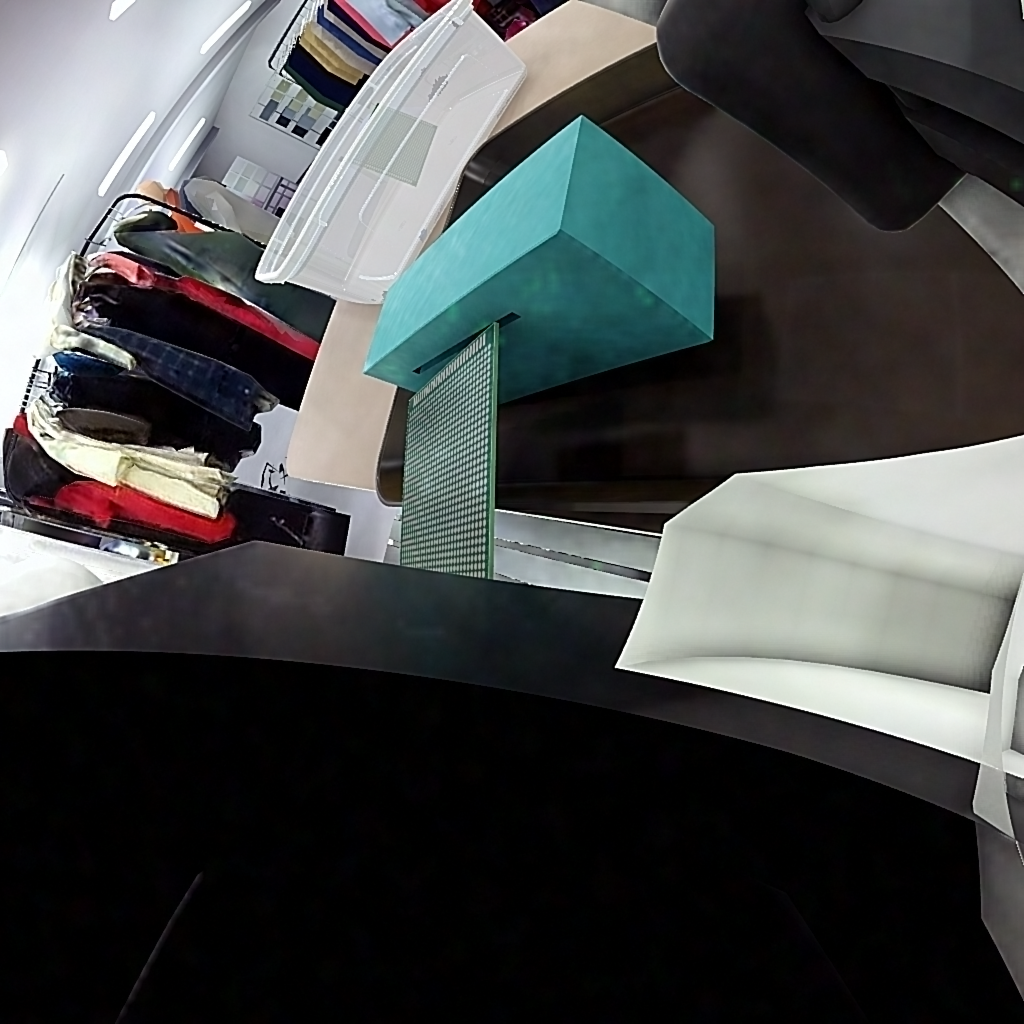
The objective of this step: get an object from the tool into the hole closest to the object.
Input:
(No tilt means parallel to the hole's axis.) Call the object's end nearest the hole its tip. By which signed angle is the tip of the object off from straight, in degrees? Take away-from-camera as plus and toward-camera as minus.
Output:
+4.2°

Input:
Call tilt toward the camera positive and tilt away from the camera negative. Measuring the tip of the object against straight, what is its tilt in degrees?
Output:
-4.2°

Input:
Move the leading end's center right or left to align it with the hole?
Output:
right

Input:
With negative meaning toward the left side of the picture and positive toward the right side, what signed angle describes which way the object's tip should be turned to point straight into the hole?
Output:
+9.0°

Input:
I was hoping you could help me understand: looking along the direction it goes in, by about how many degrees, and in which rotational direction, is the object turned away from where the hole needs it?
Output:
3.8° counterclockwise

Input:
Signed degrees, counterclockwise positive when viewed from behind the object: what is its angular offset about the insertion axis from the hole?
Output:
+3.8
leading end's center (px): [446, 367]
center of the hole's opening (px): [457, 347]
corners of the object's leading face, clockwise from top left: [409, 400], [494, 321], [498, 322], [412, 400]
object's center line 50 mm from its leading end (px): [439, 490]
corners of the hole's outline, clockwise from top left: [412, 371], [512, 312], [521, 316], [419, 374]
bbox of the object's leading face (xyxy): [409, 321, 498, 400]
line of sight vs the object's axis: 64.0°
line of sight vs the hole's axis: 65.5°
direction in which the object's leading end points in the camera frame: [0.01, -0.99, 0.17]
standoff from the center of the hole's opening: 9.0 mm
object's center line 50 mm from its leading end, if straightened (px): [418, 489]
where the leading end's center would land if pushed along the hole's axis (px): [451, 347]
